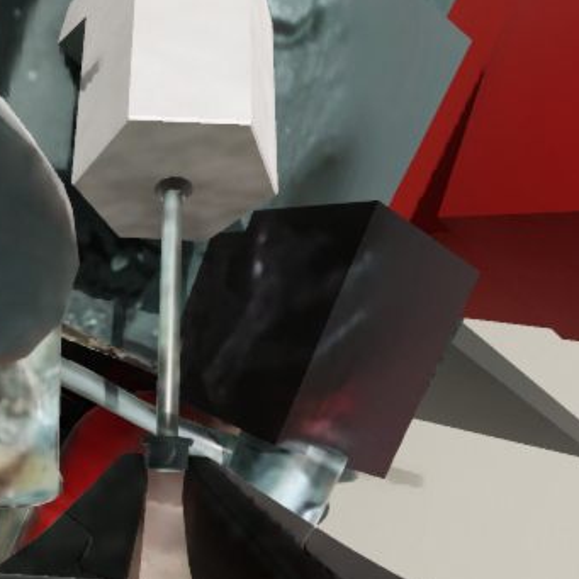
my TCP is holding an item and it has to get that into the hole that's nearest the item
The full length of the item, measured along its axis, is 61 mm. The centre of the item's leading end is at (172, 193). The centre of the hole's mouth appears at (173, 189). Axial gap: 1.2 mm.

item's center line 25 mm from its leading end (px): (170, 300)
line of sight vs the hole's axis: 53°
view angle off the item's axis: 57°
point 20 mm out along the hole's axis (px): (171, 271)
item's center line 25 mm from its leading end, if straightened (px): (169, 297)
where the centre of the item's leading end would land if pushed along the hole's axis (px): (172, 189)

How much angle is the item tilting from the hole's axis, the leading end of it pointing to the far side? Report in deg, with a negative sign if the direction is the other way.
-4

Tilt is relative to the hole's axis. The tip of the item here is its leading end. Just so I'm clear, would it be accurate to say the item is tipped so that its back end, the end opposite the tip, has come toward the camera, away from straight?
No
